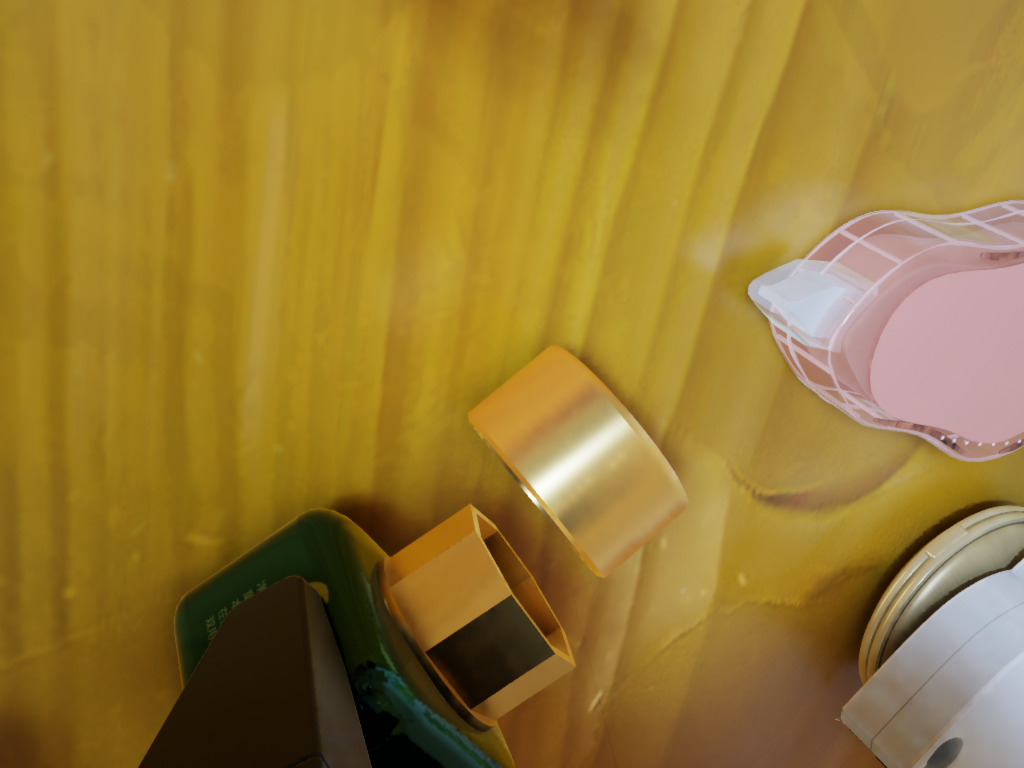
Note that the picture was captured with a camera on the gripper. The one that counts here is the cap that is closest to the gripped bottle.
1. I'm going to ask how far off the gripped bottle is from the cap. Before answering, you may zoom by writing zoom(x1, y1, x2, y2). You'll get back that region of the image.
zoom(230, 288, 710, 768)
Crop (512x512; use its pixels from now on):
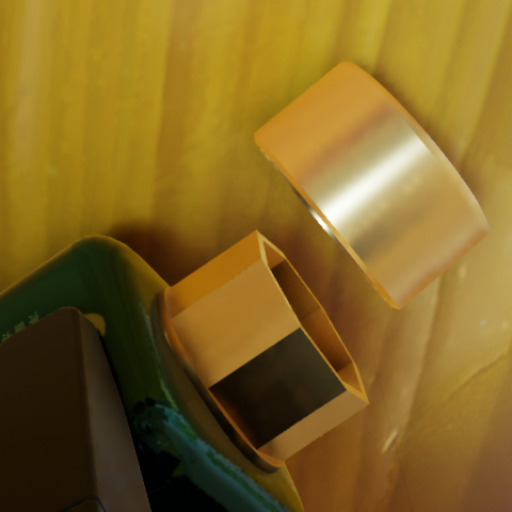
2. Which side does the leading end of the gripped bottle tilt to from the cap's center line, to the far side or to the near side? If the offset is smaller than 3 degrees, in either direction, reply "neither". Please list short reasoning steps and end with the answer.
If it were straight, the gripped bottle would be seen about 92° from end-on
It's seen about 97° from end-on
Its rear end leans 97 - 92 = 5° to the far side, so its leading end points to the near side
So: Near side
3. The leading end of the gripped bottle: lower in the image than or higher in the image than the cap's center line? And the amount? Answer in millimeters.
Lower, 8.3 mm
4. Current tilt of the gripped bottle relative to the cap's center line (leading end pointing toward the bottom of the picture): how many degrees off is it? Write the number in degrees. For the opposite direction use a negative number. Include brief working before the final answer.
Leading end at (314,314)
20 mm back along its center line: (183,404)
If it were straight, that would be at (190,418)
The difference has a component of 15.3 px toward the top of the picture
At about 8.12 px/mm, that's 15.3 / 8.12 = 1.9 mm
Its rear end leans asin(1.9 / 20) = 5° that way, so its leading end points toward the bottom of the picture
So: 5
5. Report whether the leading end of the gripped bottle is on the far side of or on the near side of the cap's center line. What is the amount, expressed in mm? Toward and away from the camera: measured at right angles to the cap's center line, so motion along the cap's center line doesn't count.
Can't tell exactly from this view: probably between 17.0 mm to the near side and 1.0 mm to the far side. I'd look again from closer, or from another side.
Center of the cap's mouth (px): (322,223)
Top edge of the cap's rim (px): (258,146)
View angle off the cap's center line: 89 degrees
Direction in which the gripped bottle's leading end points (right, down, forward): [0.82, -0.57, -0.02]
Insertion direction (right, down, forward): [0.77, -0.63, 0.07]
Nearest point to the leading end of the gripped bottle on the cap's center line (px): (275,262)
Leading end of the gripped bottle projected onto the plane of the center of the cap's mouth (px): (364,272)
